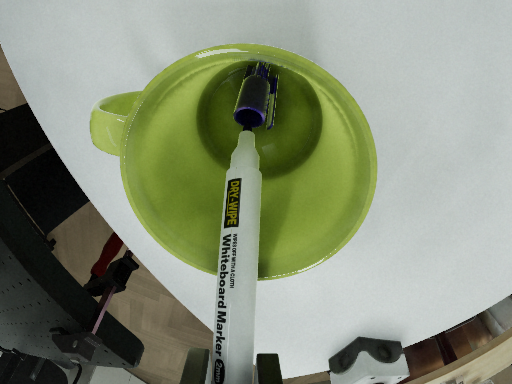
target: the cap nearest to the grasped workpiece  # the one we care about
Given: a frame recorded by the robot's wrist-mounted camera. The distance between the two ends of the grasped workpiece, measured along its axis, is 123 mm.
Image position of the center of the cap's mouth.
(248, 118)
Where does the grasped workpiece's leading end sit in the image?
(248, 123)
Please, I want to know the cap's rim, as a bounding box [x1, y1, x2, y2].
[235, 108, 262, 127]
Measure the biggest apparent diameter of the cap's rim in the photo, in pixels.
27 px
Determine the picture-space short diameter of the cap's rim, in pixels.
17 px
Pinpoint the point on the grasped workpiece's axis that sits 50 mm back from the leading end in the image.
(240, 222)
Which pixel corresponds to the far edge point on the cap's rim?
(247, 126)
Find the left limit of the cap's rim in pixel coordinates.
(235, 115)
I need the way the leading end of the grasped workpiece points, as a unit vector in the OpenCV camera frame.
[0.04, -0.91, 0.42]
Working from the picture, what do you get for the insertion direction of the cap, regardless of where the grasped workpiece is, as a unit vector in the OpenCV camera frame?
[0.15, -0.90, 0.42]
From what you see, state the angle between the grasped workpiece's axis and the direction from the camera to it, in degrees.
50°
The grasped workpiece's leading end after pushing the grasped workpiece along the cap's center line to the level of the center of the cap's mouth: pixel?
(248, 120)
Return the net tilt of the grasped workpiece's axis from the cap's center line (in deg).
6°
